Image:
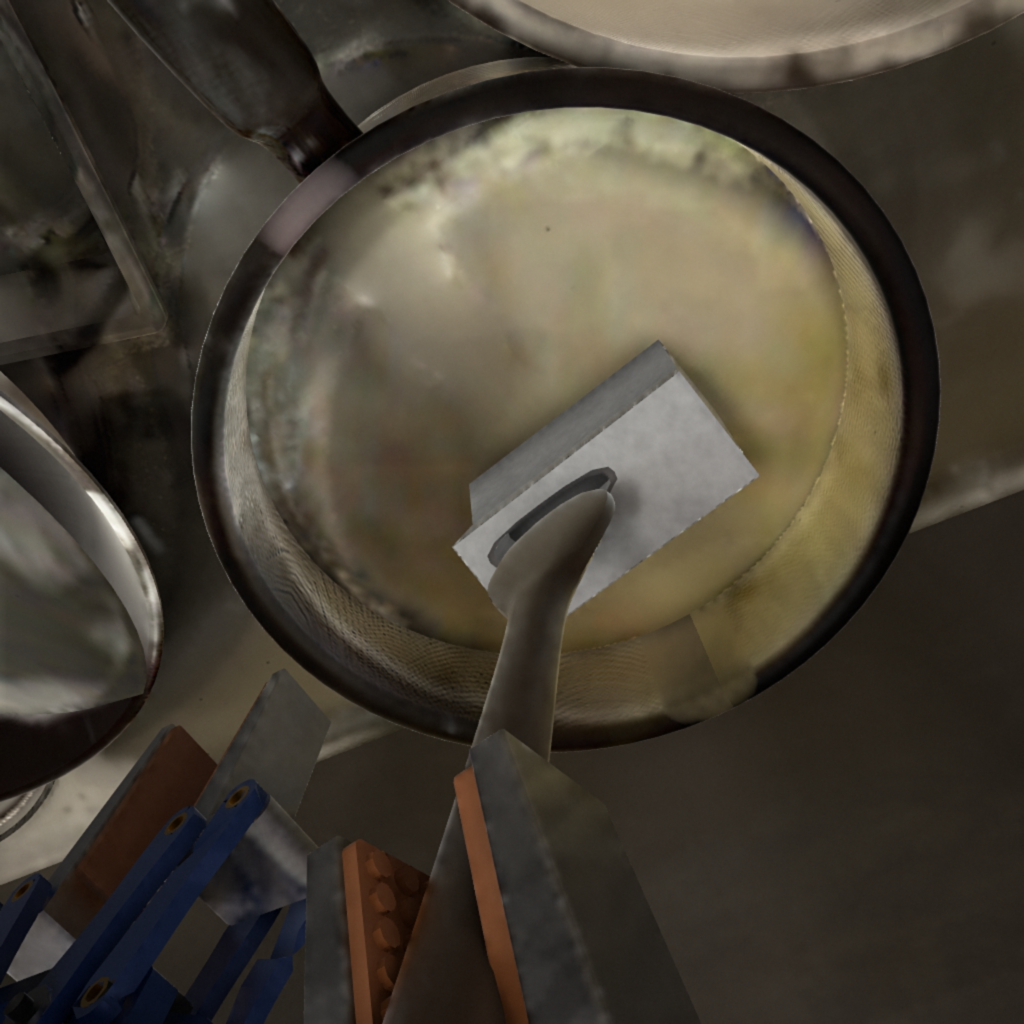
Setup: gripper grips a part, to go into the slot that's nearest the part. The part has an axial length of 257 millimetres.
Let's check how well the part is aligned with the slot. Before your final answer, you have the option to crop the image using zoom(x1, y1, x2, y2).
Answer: zoom(440, 360, 760, 680)
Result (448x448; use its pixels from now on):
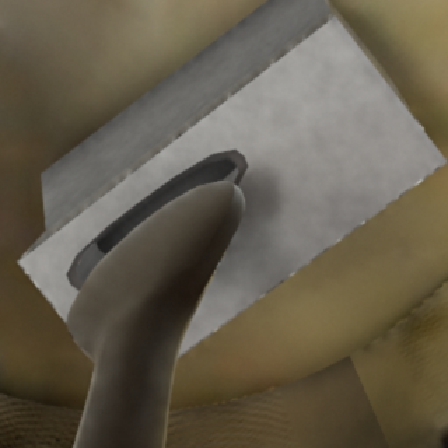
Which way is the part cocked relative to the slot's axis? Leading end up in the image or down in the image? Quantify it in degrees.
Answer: Up, 3°
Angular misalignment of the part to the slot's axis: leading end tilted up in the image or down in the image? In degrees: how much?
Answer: Up, 3°
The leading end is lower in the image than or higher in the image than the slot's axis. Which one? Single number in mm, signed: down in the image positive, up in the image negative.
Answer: -1.3
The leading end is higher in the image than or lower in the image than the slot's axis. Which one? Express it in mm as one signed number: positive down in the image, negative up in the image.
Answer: -1.3
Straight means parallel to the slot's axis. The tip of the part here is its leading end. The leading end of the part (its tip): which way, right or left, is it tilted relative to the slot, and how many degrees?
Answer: Left, 2°
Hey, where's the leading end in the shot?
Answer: (163,219)
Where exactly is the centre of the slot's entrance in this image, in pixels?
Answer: (155,221)
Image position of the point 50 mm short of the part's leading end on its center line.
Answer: (145,294)
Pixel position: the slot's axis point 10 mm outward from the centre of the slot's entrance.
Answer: (150,231)
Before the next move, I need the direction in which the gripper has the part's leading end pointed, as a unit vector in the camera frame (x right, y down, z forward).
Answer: [0.10, -0.24, 0.97]
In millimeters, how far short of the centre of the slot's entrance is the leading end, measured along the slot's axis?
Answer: Hard to tell when looking along the axis: about 0 to 24 mm. A side view would settle it.
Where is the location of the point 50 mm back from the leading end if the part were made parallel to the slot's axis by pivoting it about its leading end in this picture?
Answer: (133,277)
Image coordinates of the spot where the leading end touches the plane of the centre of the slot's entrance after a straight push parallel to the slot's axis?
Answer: (165,215)
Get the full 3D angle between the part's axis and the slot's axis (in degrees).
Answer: 4°
